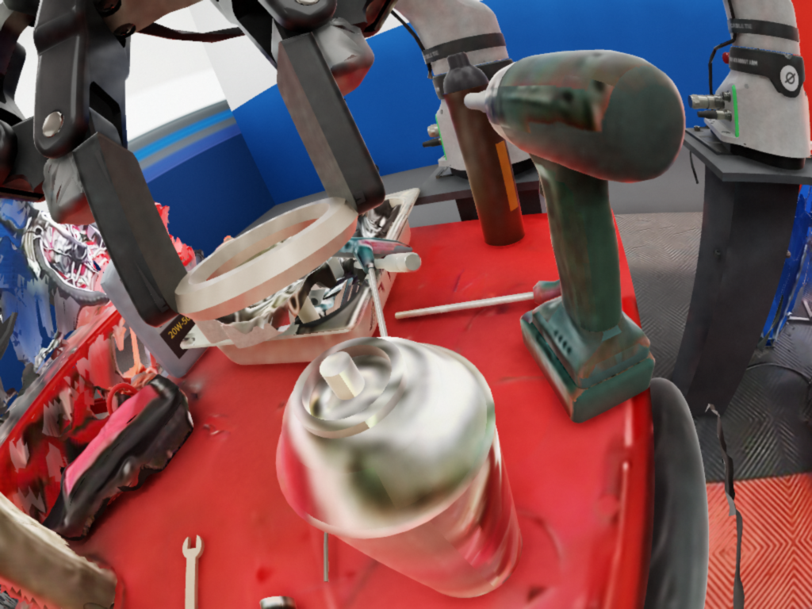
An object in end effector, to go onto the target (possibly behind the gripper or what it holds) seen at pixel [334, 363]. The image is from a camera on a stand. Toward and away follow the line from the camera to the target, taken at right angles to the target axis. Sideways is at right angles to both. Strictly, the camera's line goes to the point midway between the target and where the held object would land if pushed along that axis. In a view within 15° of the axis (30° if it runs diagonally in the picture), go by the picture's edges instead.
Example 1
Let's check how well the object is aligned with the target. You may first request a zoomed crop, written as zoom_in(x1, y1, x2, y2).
zoom_in(120, 190, 350, 420)
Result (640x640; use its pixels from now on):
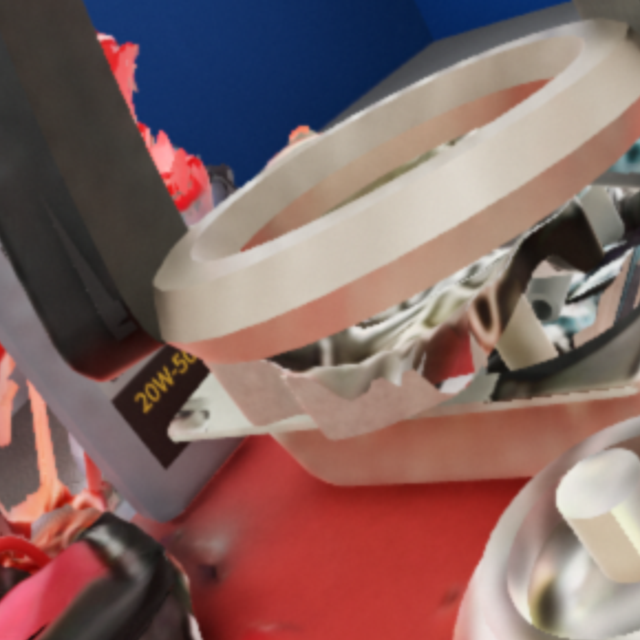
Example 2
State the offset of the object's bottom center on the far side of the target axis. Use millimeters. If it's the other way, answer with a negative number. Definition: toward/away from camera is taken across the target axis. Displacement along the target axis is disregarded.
2.8
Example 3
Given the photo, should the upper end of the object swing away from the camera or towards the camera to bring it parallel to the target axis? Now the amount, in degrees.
4.3° towards
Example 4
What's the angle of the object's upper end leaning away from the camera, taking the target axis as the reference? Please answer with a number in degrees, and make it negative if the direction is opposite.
4.3
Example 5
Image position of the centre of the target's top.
(598, 482)
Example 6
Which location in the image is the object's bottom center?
(416, 203)
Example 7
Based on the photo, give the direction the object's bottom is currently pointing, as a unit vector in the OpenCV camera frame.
[0.33, 0.81, 0.48]
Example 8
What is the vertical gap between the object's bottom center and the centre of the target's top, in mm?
27.6
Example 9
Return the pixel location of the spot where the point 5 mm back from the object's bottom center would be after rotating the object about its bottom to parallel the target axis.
(383, 145)
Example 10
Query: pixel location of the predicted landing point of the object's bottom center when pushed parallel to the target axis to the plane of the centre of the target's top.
(579, 471)
